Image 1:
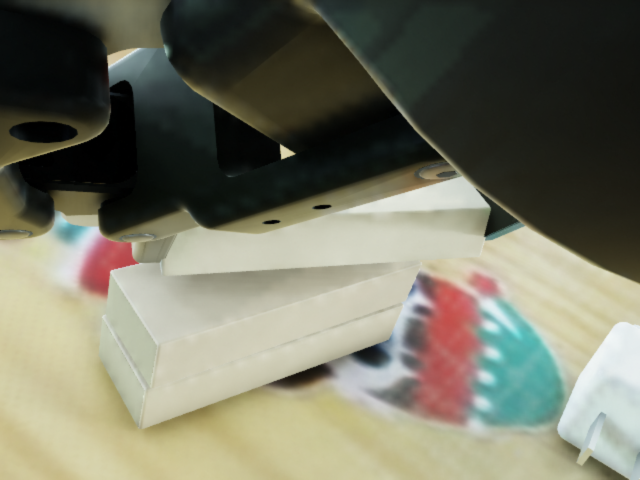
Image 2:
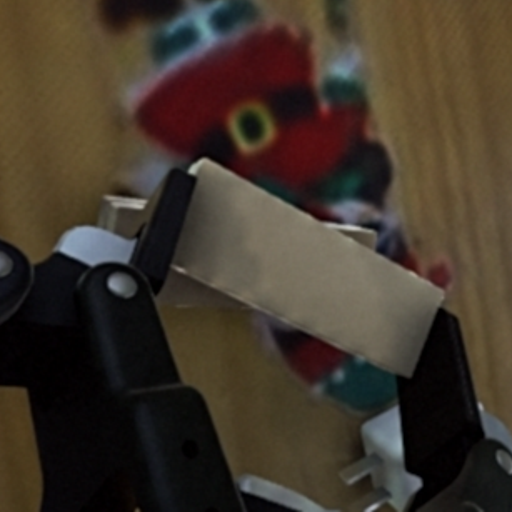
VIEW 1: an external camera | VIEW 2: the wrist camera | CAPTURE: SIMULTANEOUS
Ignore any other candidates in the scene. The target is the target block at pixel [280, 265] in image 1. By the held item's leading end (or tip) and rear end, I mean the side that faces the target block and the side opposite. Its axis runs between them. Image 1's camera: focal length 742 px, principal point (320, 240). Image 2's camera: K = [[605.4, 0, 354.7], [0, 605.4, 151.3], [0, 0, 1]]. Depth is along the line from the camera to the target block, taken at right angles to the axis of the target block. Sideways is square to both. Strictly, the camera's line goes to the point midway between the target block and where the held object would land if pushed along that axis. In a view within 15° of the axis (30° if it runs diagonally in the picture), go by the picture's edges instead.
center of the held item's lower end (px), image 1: (317, 236)
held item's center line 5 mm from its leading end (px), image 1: (319, 218)
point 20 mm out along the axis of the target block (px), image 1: (299, 199)
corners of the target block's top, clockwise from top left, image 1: (107, 268), (367, 207), (425, 263), (158, 347)
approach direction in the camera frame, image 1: [-0.25, 0.76, 0.60]
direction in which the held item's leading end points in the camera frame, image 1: [-0.11, 0.83, 0.55]
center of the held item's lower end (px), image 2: (294, 272)
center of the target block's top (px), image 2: (255, 264)
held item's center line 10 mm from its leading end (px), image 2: (308, 274)
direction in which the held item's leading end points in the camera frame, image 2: [-0.44, 0.14, 0.89]
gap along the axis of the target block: 0.7 cm
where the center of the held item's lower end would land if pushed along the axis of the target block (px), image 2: (284, 267)
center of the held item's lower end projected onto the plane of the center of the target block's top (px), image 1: (309, 259)

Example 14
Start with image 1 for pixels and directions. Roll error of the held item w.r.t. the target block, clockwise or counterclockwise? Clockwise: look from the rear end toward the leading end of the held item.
clockwise

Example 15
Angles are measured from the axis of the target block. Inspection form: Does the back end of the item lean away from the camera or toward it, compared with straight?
The back end leans 3° away from the camera.

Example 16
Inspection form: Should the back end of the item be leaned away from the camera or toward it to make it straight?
The back end should be leaned 3° toward the camera.

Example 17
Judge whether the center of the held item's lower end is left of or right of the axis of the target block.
right

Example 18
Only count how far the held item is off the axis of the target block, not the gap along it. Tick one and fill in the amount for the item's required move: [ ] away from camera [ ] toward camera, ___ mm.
Toward camera, 6 mm

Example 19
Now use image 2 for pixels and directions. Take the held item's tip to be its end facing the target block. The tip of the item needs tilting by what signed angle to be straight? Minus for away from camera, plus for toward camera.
+6°

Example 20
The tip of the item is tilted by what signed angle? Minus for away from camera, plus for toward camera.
-6°
